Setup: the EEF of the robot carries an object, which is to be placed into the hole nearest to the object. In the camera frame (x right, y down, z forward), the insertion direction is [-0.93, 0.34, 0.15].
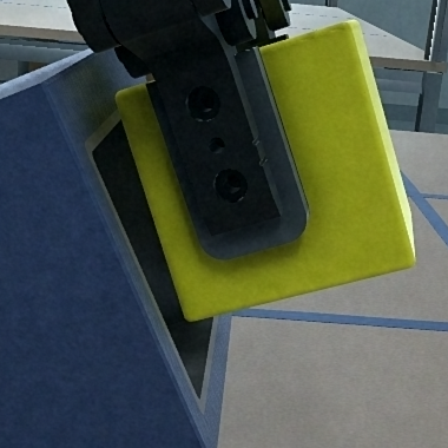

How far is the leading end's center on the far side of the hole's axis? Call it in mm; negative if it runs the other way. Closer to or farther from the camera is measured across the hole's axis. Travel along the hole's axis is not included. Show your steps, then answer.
Leading end at [174, 190], hole at [162, 241]
Gap along the axis ≈ 6.1 mm
Pushed straight in, it lands at [150, 199]
Its miss has a component of 3.6 px away from the camera
Scale that way ≈ 0.91 px/mm
Offset = 3.6 / 0.91 = 4.0 mm
Answer: 4.0
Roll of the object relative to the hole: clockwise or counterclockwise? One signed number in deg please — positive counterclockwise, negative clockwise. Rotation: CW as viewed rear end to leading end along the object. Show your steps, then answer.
Across its leading end, its midline runs from [141, 84] to [206, 292]
Matched to the hole, that would run from [139, 85] to [208, 288]
So it's rolled about 6° clockwise
Answer: -6
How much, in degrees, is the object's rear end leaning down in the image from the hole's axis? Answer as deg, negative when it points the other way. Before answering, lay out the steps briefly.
Leading end at [174, 190]
30 mm back along its center line: [300, 155]
If it were straight, that would be at [297, 143]
The difference has a component of 11.7 px down in the image
At about 4.49 px/mm, that's 11.7 / 4.49 = 2.6 mm
Its rear end leans asin(2.6 / 30) = 5° that way, so its leading end points up in the image
Answer: 5
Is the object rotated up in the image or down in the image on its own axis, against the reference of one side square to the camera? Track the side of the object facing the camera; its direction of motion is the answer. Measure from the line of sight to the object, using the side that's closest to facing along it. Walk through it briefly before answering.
Across its leading end, its midline runs from [141, 84] to [206, 292]
Square to the camera, that would run from [145, 84] to [204, 294]
So it's rolled about 7° down in the image
Answer: Down
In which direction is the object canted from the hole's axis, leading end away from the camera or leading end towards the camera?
Away
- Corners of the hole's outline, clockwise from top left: [131, 107], [215, 307], [199, 402], [90, 152]
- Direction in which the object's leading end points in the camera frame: [-0.94, 0.25, 0.22]
